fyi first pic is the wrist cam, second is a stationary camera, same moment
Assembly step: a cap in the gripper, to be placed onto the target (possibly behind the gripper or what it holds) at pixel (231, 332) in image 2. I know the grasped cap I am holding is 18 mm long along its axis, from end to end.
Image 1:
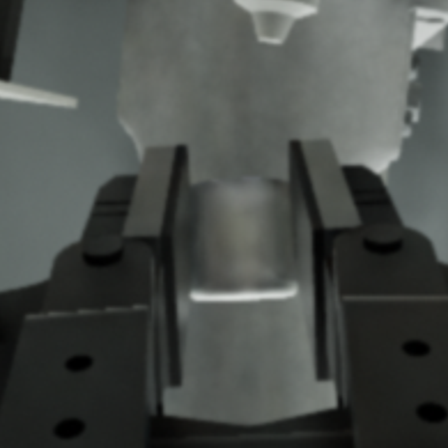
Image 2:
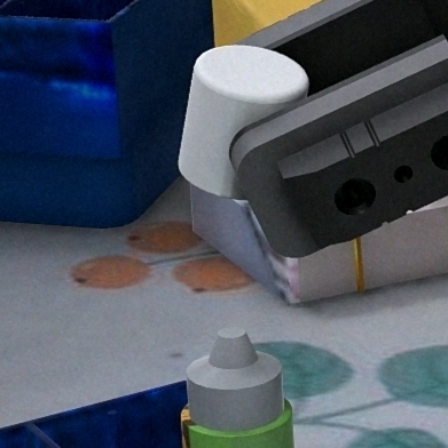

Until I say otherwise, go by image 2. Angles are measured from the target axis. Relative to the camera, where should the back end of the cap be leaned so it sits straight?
Away from the camera

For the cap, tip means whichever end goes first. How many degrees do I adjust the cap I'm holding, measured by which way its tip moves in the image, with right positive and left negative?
12°

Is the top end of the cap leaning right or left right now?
Right

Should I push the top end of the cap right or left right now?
Left

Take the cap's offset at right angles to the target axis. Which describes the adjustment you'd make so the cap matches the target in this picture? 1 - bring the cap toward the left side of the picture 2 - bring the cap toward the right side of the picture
1

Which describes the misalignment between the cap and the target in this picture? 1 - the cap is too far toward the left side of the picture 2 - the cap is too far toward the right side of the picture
2

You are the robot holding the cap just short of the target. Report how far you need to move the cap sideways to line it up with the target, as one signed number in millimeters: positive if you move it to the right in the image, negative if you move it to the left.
-2.0 mm

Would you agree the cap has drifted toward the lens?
No

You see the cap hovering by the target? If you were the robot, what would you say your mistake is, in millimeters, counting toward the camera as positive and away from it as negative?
-2.5 mm
